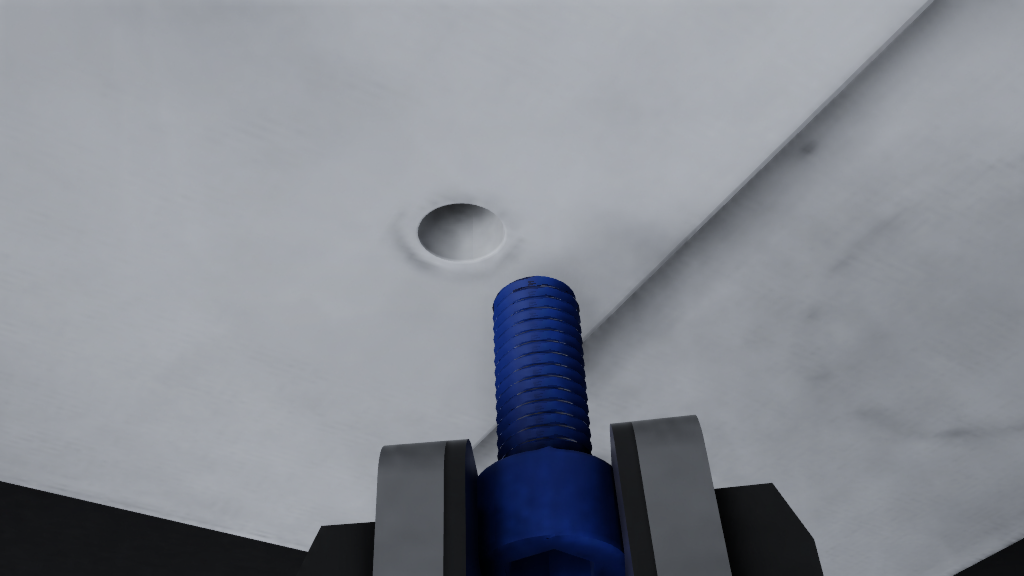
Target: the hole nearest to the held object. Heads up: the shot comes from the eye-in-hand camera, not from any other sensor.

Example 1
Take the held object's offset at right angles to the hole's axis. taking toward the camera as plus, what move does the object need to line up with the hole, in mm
-4.9 mm

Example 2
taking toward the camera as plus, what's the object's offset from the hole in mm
+4.9 mm

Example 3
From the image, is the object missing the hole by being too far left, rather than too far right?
No
